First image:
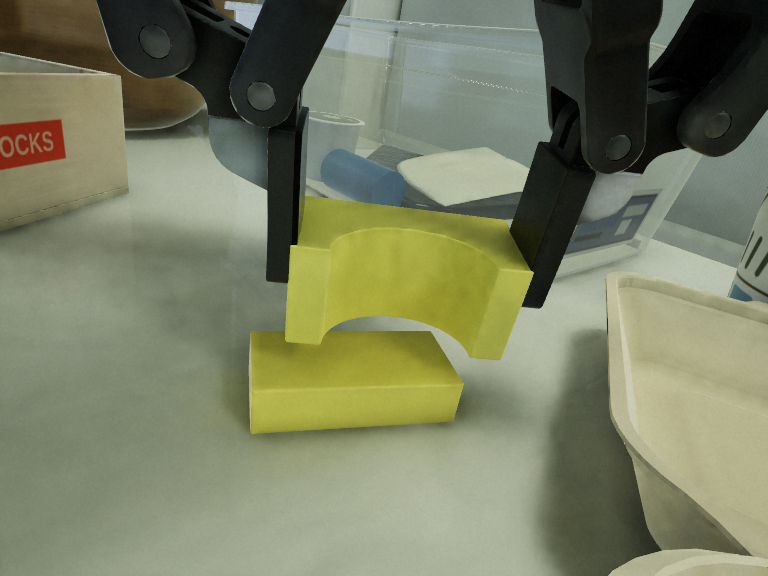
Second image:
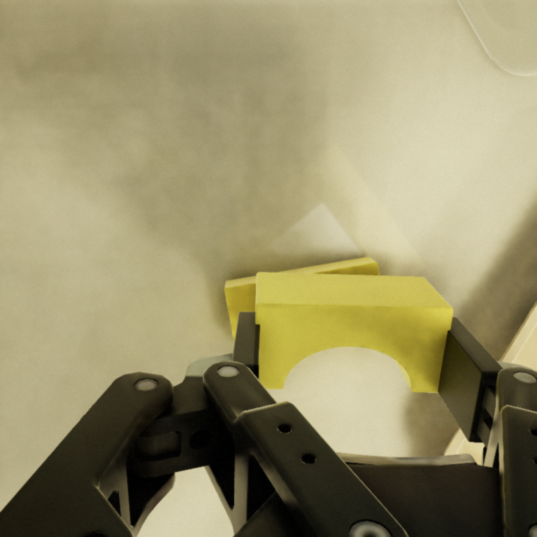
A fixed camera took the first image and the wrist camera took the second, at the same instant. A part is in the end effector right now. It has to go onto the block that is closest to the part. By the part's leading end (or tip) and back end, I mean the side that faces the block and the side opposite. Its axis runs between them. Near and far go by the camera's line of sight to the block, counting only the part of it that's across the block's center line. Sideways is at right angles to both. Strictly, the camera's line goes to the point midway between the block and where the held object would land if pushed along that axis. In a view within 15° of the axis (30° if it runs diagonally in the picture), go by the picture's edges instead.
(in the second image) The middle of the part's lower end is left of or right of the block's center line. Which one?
Right

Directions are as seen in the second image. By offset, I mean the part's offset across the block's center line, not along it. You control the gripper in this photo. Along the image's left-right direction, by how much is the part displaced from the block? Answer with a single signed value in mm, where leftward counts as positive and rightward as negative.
-10.0 mm

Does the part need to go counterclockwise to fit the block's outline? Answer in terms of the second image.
Yes

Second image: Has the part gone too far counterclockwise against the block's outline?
No

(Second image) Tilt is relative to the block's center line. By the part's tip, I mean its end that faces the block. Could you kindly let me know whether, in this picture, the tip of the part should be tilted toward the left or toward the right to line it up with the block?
The tip should be tilted toward the left.

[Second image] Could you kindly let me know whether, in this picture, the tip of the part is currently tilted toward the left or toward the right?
The tip is tilted toward the right.

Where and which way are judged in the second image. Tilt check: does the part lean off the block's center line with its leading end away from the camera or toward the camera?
Toward

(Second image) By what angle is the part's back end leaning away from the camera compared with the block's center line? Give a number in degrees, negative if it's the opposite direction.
6
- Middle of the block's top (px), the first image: (355, 356)
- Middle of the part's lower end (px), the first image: (392, 319)
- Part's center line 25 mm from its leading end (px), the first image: (407, 245)
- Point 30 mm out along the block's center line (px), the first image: (370, 263)
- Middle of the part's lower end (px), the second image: (337, 312)
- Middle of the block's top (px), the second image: (306, 312)
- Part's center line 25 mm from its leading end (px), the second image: (349, 343)
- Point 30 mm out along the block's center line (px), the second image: (317, 336)
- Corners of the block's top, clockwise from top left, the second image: (223, 288), (378, 261), (388, 335), (236, 361)
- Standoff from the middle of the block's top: 11.8 mm
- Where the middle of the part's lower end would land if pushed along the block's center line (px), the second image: (332, 303)
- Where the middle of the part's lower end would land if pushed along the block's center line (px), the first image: (386, 352)

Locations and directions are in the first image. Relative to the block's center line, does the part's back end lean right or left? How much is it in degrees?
0 degrees

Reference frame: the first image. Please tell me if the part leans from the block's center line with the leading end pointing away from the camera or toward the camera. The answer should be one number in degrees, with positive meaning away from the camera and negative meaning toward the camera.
8

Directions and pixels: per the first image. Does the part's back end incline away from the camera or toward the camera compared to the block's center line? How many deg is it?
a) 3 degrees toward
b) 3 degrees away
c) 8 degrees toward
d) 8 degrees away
c
